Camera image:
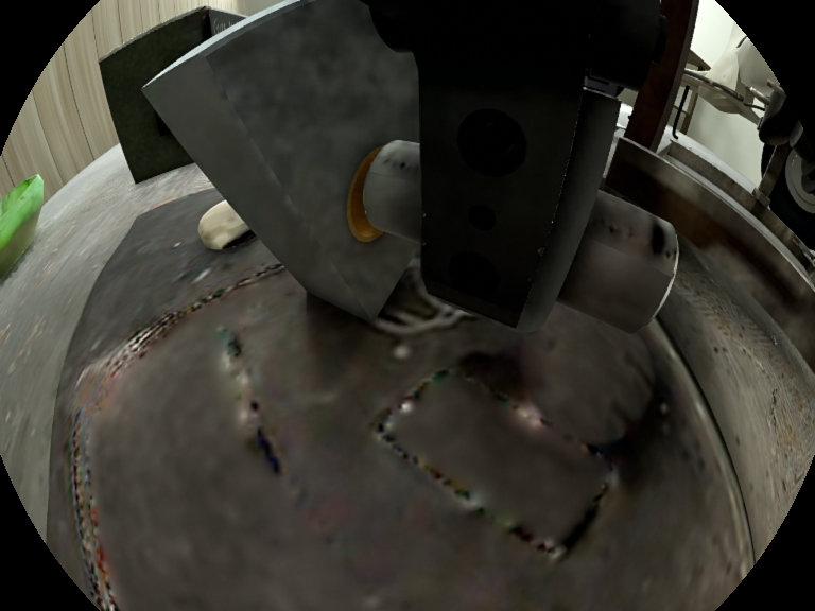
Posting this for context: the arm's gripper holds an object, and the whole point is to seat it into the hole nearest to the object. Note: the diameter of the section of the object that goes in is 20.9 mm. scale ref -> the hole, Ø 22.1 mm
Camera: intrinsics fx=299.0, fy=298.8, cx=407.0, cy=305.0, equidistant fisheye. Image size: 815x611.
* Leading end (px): (388, 184)
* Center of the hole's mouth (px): (379, 194)
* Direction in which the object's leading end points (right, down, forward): [-0.86, -0.38, 0.34]
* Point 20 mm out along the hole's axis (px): (454, 216)
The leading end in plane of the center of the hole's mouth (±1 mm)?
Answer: No
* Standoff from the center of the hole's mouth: 5 mm
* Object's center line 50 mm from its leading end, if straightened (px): (612, 264)
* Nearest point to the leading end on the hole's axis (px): (395, 199)
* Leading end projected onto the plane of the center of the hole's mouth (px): (371, 180)
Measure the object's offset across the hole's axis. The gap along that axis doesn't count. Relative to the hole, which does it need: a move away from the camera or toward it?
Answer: away
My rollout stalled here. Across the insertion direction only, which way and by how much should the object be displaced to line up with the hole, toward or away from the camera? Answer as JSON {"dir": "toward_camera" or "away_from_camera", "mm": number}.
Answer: {"dir": "away_from_camera", "mm": 5}
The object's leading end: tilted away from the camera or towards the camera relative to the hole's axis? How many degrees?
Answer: Away, 1.1 deg
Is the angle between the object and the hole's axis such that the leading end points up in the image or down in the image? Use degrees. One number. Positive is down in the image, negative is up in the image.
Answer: 0.7
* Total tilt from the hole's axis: 1.2 deg
